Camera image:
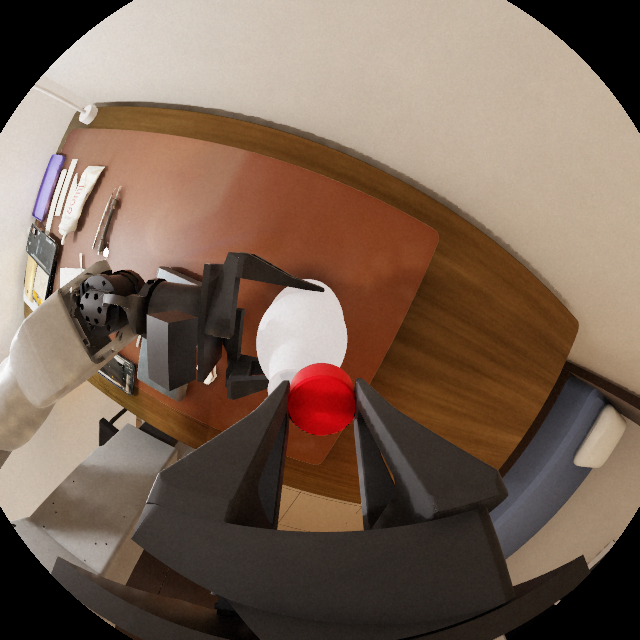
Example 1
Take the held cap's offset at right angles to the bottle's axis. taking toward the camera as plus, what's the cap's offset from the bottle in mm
+2.3 mm
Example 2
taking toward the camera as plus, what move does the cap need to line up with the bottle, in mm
-2.3 mm
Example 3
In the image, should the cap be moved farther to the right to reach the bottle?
No
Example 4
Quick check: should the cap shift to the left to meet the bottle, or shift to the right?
It should shift to the left.
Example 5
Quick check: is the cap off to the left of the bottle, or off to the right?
It's off to the right.
